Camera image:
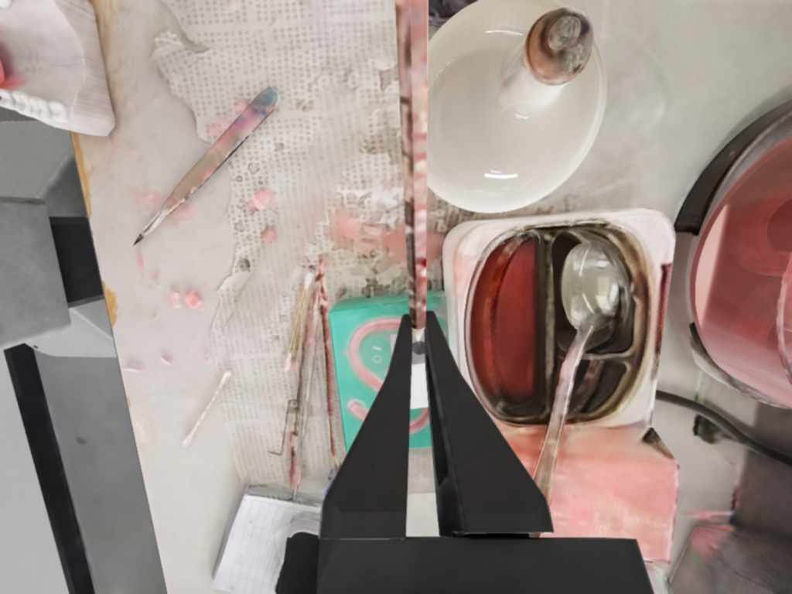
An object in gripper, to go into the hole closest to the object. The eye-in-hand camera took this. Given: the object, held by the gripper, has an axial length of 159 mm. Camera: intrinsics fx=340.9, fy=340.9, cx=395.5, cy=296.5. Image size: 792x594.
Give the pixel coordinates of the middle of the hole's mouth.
(419, 347)

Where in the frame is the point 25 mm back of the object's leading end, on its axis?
(417, 300)

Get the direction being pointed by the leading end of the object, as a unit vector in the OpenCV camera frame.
[0.06, 0.72, 0.69]

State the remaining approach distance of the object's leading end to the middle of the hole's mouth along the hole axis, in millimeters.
16.8 mm

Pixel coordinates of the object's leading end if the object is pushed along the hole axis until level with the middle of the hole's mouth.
(418, 364)

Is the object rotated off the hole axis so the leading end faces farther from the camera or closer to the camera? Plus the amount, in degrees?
2 deg farther

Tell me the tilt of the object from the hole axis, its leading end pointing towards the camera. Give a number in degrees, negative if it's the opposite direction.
-2

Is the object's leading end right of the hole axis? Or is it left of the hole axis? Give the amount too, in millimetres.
0.6 mm left

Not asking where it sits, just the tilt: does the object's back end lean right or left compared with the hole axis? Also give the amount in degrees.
1 deg left

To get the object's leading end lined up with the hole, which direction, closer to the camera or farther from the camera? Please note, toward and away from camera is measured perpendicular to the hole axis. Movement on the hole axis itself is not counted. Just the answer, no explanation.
Farther
